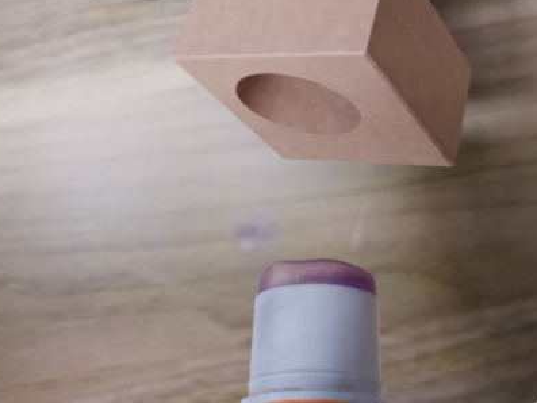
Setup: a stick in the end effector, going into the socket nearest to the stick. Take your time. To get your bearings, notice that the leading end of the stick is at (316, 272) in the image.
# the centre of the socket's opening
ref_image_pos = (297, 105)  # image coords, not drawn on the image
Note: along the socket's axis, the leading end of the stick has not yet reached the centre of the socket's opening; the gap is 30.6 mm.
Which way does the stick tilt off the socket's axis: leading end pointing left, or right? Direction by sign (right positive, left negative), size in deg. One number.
-13
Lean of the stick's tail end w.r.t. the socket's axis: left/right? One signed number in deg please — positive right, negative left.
13
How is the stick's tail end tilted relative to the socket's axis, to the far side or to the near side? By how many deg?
5° to the near side
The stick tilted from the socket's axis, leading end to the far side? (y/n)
yes
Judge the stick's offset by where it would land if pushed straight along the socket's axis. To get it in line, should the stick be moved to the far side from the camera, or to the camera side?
To the camera side, 6.7 mm.
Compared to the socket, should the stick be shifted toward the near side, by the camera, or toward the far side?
Toward the near side, 6.7 mm.
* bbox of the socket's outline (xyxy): [235, 73, 360, 134]
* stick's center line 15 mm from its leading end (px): (315, 351)
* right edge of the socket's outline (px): (360, 122)
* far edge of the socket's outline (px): (293, 129)
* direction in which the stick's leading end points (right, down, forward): [0.01, -0.82, 0.57]
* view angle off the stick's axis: 73°
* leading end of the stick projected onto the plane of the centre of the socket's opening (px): (351, 132)
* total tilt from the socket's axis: 14°
